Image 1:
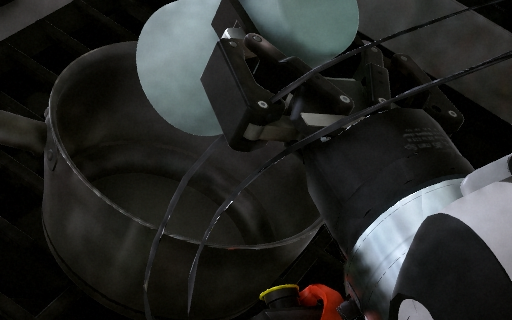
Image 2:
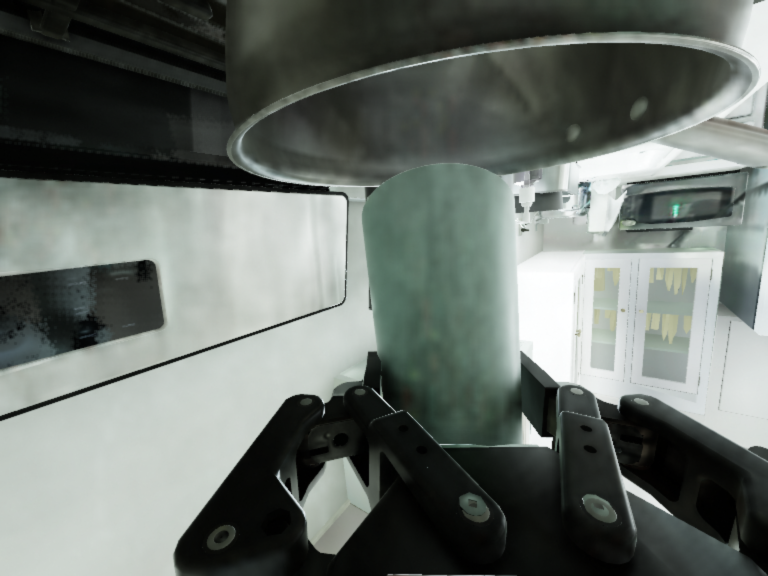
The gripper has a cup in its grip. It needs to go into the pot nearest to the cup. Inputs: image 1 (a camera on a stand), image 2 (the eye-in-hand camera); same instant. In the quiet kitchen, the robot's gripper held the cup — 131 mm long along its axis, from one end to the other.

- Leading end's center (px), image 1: (198,68)
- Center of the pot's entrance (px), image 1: (200,135)
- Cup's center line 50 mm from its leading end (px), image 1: (240,46)
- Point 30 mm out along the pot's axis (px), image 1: (214,99)
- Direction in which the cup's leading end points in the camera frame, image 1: [-0.55, 0.19, 0.81]
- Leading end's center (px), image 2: (435,219)
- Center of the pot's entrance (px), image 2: (447,156)
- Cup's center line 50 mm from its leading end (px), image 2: (441,295)
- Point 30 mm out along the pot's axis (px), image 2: (449,219)
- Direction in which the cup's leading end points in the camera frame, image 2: [0.00, -0.91, 0.41]
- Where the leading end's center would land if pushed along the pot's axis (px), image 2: (432,169)
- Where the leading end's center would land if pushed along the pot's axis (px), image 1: (185,102)

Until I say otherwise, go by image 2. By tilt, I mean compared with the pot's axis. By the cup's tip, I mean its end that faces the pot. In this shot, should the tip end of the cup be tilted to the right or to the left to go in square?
It should be tilted to the right.

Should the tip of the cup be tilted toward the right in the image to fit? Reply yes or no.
yes

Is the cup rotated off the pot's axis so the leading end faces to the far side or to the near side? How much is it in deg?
Far side, 35°

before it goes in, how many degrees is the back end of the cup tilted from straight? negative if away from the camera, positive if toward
+35°

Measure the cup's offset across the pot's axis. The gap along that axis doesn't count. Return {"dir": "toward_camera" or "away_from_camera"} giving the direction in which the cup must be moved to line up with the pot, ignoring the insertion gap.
{"dir": "toward_camera"}

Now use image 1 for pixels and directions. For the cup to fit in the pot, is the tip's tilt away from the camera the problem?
Yes

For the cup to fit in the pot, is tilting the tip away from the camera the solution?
No

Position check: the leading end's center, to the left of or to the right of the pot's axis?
Left
